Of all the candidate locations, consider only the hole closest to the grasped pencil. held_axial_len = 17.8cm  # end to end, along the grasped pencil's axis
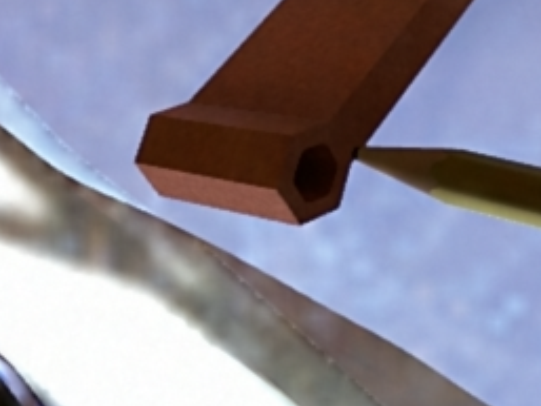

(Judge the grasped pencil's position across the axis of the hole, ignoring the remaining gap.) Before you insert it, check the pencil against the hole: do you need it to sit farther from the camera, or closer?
Closer
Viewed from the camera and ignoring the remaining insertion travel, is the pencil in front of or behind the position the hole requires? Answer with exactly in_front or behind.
behind
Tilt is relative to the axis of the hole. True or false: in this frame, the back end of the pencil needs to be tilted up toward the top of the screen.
True
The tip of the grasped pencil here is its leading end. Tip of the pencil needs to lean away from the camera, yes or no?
Yes
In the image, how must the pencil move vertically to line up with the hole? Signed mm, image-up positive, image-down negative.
-3.6 mm
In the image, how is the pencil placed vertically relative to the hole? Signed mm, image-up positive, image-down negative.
+3.6 mm
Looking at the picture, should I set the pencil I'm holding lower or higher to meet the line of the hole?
lower
